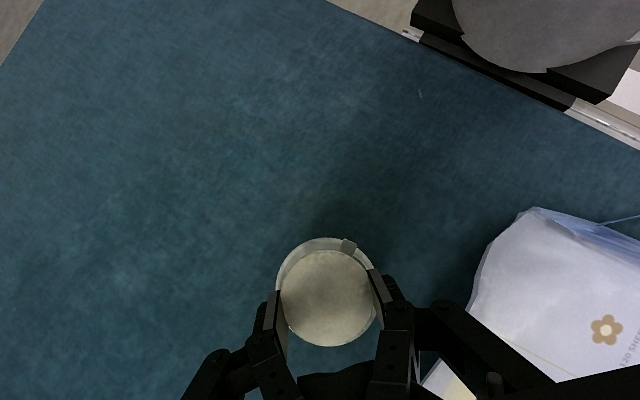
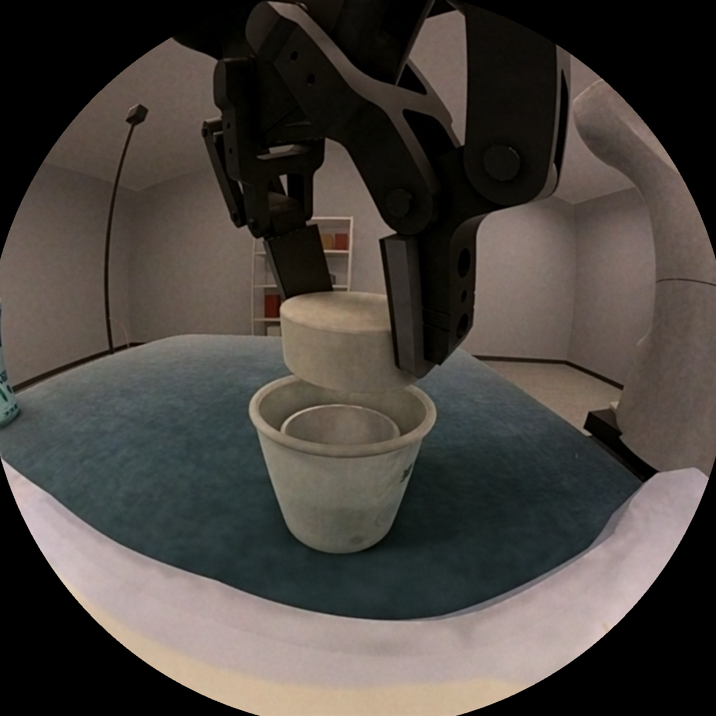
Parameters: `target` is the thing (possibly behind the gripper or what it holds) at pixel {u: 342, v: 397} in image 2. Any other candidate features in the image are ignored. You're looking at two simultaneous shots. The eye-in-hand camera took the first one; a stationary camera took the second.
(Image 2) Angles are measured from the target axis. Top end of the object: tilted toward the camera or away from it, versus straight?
Toward

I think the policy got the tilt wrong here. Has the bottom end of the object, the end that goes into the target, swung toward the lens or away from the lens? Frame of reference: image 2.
away

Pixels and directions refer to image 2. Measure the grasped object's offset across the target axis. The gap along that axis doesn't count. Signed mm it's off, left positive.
-4.4 mm

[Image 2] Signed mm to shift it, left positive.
4.4 mm

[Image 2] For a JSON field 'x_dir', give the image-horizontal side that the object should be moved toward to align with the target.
left

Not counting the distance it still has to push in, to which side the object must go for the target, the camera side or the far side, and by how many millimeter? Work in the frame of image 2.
To the far side, 1.1 mm.

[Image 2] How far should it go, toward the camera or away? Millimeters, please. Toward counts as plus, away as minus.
-1.1 mm
